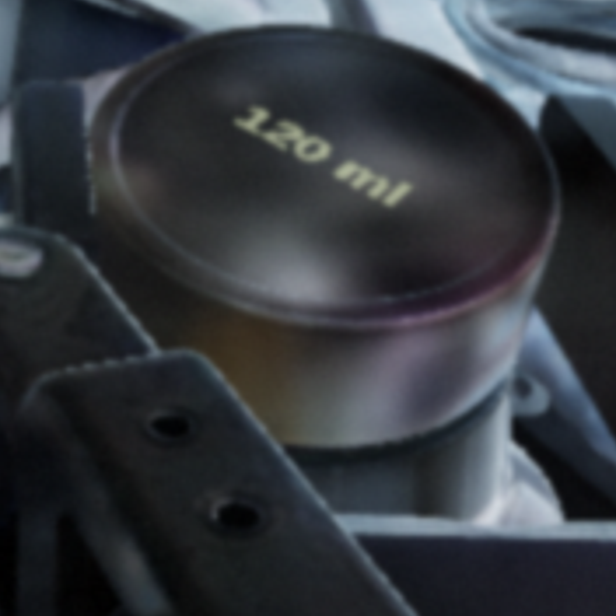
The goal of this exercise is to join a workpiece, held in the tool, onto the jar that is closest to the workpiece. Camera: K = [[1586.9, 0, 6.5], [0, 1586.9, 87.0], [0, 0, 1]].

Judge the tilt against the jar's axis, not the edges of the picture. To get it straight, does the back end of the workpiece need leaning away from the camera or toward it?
Away from the camera

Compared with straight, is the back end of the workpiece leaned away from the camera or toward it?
Toward the camera

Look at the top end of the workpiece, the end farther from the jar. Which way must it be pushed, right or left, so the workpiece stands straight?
Left

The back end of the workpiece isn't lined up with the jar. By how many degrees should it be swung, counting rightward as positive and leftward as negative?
-8°

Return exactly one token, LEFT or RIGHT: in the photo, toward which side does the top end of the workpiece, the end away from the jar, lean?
RIGHT
